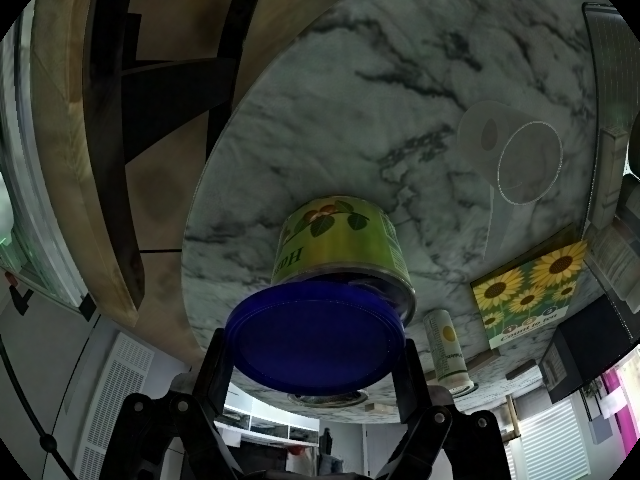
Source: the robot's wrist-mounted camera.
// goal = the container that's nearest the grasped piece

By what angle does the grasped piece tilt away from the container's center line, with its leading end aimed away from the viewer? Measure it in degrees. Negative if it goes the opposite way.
8
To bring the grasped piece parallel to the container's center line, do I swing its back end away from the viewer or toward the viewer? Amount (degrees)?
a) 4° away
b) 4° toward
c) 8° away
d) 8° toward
c
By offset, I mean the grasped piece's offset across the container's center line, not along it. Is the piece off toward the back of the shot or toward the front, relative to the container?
Toward the front
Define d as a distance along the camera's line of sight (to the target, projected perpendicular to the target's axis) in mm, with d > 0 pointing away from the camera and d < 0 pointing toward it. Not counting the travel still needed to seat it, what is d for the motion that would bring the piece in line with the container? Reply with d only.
5.9
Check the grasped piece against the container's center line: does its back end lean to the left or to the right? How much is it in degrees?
Right, 1°
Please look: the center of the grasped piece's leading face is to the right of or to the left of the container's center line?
Left
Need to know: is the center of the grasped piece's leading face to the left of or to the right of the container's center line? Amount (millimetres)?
Left, 14.5 mm
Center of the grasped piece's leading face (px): (313, 347)
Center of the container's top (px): (341, 319)
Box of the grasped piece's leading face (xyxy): [226, 280, 403, 386]
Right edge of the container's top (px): (416, 315)
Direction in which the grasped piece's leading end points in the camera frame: [0.01, -0.52, 0.85]
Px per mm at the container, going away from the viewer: 1.0
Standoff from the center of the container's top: 20.3 mm
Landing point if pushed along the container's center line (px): (314, 313)
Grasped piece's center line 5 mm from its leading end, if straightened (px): (313, 356)
